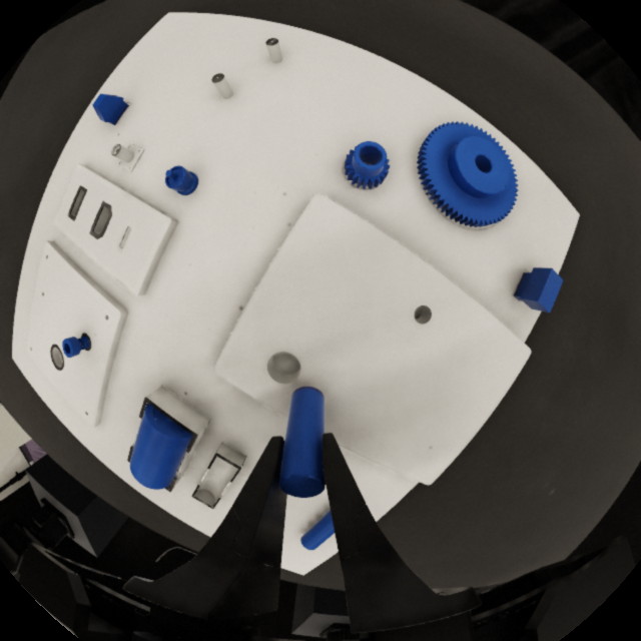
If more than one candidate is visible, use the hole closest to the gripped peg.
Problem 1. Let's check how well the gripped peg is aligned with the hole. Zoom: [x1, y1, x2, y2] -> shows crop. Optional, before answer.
[210, 330, 420, 540]
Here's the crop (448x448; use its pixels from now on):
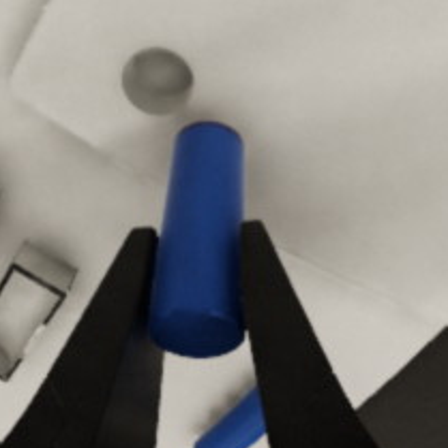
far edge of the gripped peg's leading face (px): [198, 171]
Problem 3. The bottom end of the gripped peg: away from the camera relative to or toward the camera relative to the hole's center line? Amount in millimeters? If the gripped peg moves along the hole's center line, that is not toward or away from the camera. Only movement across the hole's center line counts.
away, 8.5 mm
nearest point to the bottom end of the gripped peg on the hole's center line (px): [151, 92]
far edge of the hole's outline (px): [147, 113]
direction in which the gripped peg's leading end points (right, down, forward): [0.01, -0.40, 0.91]
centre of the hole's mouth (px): [157, 82]
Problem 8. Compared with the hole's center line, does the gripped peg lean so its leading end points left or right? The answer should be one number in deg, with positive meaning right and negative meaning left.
-6
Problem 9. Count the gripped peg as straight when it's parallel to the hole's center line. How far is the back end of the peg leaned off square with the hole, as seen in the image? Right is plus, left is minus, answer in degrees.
6°
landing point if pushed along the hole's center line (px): [211, 135]
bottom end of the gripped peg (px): [208, 147]
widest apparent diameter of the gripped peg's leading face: 72 px
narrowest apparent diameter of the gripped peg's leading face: 53 px
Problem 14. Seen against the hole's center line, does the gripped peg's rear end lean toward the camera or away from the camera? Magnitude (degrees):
away, 14°
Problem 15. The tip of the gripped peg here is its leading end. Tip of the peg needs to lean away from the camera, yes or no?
Yes
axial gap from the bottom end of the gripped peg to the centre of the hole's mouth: 6.9 mm
